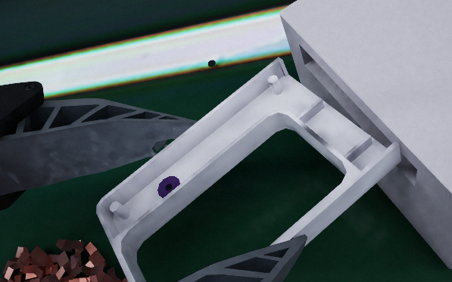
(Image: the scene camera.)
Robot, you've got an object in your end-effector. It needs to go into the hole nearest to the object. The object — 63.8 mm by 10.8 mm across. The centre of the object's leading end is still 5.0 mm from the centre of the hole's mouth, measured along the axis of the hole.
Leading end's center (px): x=333, y=103
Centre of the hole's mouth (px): x=352, y=109
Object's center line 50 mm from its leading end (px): x=231, y=188
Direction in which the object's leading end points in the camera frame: [0.77, -0.62, 0.13]
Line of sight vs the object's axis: 72 deg
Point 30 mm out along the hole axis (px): x=286, y=152
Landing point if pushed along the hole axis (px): x=344, y=96
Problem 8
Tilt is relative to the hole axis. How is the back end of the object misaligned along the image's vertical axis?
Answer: Tilted down
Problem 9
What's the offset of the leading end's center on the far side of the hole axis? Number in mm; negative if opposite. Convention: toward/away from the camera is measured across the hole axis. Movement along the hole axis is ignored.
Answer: -1.8
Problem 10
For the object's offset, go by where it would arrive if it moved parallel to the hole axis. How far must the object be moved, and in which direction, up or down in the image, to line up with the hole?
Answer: 5.7 mm down
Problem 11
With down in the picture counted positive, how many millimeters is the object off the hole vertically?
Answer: -5.7 mm
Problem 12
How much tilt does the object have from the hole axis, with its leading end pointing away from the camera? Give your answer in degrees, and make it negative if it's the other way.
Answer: 5
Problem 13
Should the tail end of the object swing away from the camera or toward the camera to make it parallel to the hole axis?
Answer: Away
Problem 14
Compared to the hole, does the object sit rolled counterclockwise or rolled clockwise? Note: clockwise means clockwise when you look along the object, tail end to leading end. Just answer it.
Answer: Counterclockwise
